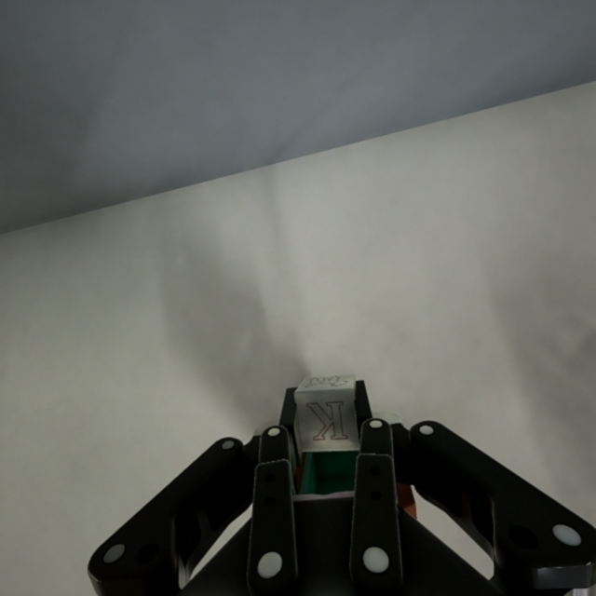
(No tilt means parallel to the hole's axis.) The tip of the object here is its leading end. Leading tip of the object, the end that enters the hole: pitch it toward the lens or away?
Away
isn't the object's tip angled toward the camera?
yes
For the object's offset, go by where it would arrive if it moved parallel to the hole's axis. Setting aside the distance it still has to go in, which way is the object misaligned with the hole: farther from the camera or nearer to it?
Farther
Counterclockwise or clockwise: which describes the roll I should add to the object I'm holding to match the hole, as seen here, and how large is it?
Counterclockwise, 2.5°.
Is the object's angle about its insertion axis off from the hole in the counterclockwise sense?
No.
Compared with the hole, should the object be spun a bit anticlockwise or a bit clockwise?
anticlockwise
